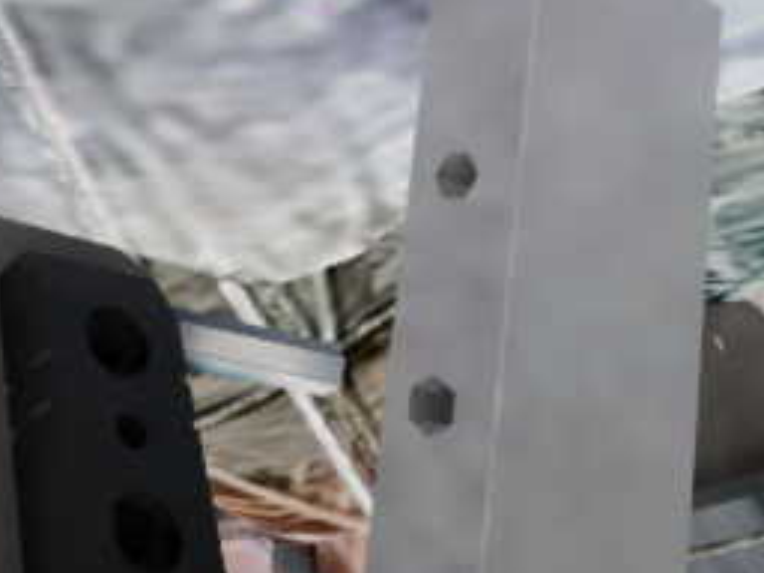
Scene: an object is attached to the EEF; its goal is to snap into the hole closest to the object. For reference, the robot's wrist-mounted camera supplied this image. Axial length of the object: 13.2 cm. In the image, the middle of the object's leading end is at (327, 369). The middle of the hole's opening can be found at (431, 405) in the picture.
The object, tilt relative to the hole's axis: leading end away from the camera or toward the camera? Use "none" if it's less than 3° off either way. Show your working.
Leading end at (327, 369)
10 mm back along its center line: (258, 354)
If it were straight, that would be at (263, 356)
The difference has a component of 5.0 px away from the camera
At about 6.49 px/mm, that's 5.0 / 6.49 = 0.8 mm
Its rear end leans asin(0.8 / 10) = 5° that way, so its leading end points toward the camera
Answer: toward
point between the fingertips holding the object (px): (11, 350)
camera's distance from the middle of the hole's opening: 16.7 cm
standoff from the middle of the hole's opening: 18.0 mm
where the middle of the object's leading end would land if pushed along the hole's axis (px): (431, 390)
